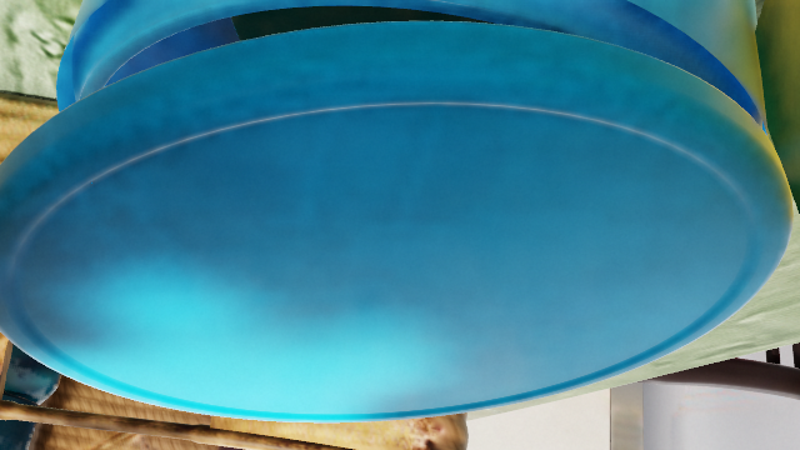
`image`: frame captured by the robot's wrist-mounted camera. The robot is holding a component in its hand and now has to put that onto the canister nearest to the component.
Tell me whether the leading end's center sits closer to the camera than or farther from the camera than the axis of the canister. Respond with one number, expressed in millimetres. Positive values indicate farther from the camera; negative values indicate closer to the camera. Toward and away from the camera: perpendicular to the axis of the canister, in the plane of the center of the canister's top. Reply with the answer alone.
-0.5
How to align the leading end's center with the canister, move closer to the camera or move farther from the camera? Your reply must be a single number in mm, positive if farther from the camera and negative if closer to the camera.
0.5
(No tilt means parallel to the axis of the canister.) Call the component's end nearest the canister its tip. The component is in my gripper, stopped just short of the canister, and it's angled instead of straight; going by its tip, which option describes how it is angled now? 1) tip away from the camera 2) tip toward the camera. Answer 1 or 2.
1
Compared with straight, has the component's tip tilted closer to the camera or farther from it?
Farther from the camera.
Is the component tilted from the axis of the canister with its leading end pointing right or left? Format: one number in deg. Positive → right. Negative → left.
-10
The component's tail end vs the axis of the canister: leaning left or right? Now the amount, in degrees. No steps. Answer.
10° right
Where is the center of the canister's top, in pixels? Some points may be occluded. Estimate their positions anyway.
(402, 210)
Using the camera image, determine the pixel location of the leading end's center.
(388, 284)
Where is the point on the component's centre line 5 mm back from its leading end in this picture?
(390, 318)
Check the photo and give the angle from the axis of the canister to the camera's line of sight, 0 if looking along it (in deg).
64
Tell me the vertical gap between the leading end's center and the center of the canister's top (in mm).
11.6
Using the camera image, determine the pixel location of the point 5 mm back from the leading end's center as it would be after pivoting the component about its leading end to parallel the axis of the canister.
(383, 319)
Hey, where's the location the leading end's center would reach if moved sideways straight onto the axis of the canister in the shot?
(392, 286)
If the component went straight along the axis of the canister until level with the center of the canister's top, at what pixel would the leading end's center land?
(398, 208)
